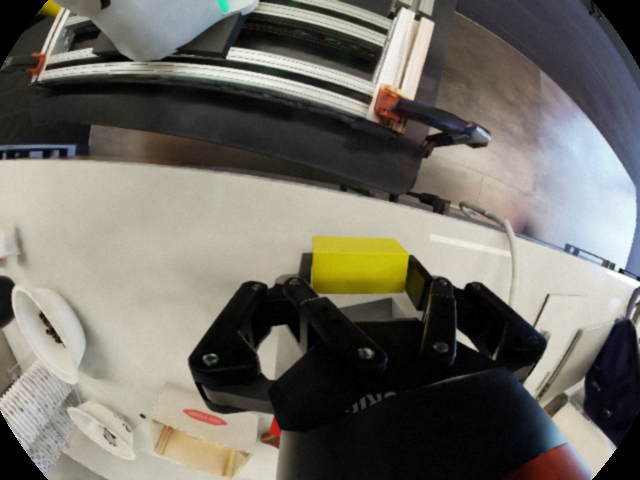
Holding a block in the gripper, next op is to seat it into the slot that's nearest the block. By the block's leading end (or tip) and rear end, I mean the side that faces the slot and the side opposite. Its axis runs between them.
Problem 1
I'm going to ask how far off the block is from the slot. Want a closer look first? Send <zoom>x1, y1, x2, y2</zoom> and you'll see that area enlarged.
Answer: <zoom>310, 190, 470, 350</zoom>
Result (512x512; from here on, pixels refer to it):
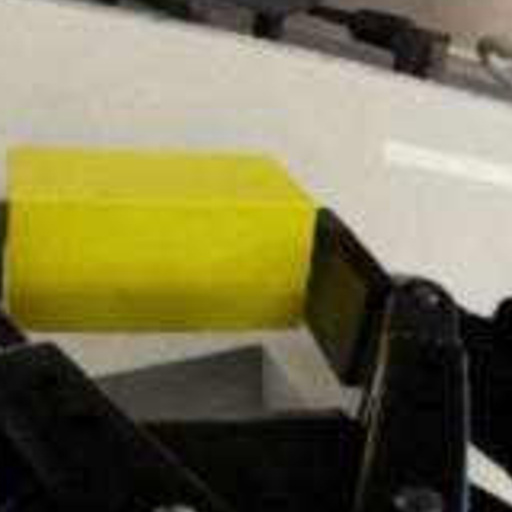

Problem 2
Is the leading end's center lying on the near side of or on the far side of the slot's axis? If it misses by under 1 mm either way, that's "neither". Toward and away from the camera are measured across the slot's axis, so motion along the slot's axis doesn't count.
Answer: neither

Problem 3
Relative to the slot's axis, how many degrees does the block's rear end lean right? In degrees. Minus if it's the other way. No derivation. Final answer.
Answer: 10.8

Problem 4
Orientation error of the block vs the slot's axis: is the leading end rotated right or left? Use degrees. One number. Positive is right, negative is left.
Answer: -10.8

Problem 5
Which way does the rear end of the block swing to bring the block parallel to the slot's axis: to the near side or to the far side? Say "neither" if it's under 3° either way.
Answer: neither

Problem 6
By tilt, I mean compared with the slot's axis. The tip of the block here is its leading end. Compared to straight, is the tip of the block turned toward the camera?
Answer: No
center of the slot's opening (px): [157, 399]
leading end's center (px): [147, 300]
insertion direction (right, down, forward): [0.15, 0.95, 0.28]
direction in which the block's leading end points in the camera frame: [-0.04, 0.94, 0.33]
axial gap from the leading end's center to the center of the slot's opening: 26.2 mm
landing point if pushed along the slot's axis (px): [157, 399]
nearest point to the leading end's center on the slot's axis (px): [147, 300]
